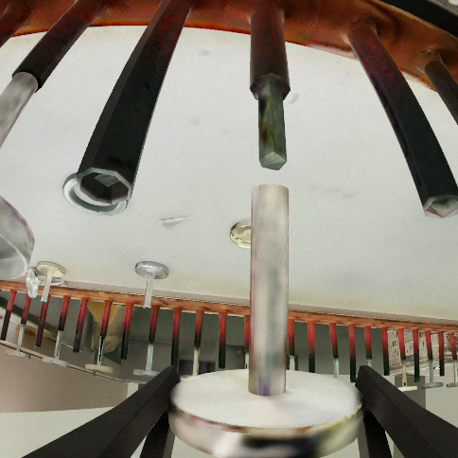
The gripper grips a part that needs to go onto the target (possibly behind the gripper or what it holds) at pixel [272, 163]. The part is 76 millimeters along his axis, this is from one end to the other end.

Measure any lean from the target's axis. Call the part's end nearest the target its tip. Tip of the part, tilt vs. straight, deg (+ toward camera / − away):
20°
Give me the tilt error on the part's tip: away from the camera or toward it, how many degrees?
Toward the camera, 20°
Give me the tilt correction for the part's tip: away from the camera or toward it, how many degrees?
Away from the camera, 20°
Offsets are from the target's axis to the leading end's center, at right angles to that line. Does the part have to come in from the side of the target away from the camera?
Yes
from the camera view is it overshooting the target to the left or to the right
to the left
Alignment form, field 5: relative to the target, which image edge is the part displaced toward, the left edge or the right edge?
Left edge
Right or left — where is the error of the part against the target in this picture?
Left
